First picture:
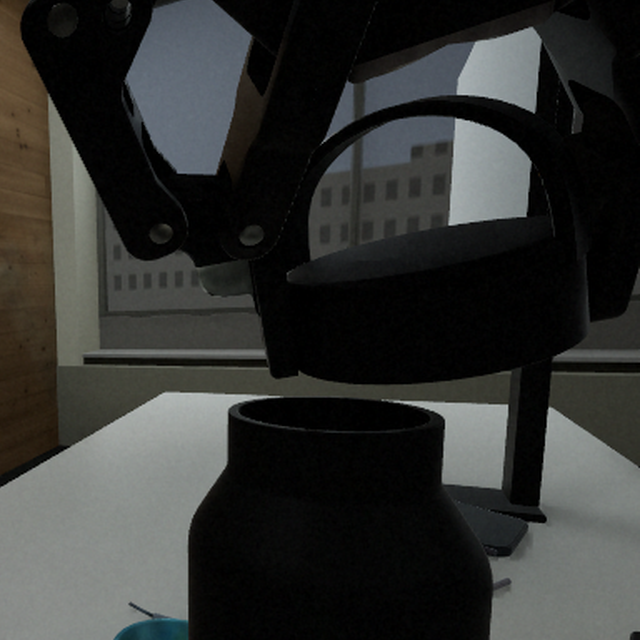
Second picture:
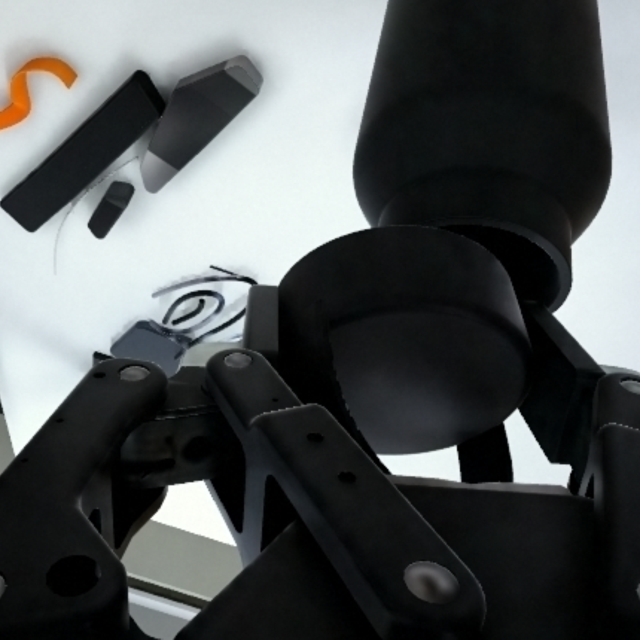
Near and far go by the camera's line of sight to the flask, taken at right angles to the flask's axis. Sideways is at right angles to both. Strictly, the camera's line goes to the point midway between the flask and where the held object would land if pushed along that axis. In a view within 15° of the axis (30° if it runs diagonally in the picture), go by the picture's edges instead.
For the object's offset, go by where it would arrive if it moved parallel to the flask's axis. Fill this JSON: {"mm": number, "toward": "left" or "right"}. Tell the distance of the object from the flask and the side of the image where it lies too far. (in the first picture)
{"mm": 20.5, "toward": "right"}

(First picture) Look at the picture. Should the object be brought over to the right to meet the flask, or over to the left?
left

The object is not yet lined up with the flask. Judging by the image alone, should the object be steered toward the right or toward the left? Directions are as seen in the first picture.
Toward the left

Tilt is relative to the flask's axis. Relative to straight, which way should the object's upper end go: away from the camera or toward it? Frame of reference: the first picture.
Its upper end should go away from the camera.

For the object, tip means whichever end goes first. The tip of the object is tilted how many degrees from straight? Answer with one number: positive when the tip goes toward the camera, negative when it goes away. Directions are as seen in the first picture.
-11°

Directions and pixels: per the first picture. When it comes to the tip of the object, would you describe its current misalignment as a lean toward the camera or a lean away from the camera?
Away

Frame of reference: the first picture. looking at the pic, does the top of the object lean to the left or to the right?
left
